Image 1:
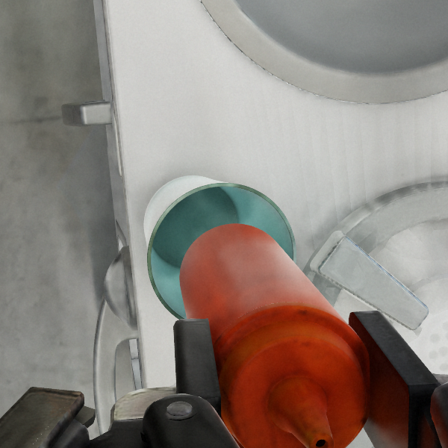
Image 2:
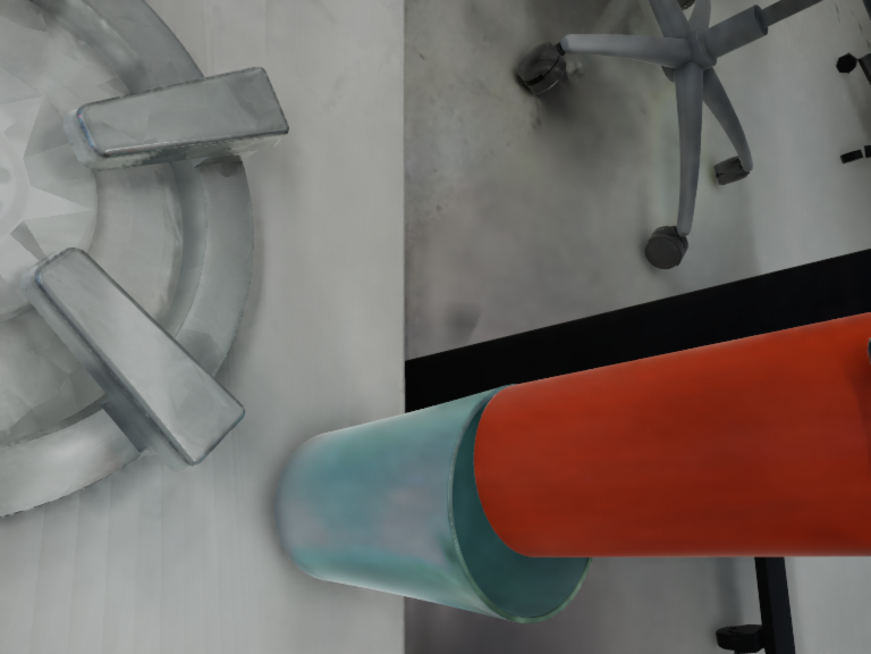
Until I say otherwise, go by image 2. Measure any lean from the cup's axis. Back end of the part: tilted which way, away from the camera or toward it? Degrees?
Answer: Away from the camera, 4°
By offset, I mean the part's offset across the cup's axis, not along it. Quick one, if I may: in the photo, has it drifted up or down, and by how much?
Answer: Up, 6.0 mm
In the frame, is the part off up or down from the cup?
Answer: up
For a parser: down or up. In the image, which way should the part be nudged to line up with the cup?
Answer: down
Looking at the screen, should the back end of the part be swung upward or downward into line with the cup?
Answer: downward
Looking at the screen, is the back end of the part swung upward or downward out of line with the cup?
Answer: upward
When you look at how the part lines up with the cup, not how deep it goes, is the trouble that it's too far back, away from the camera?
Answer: No
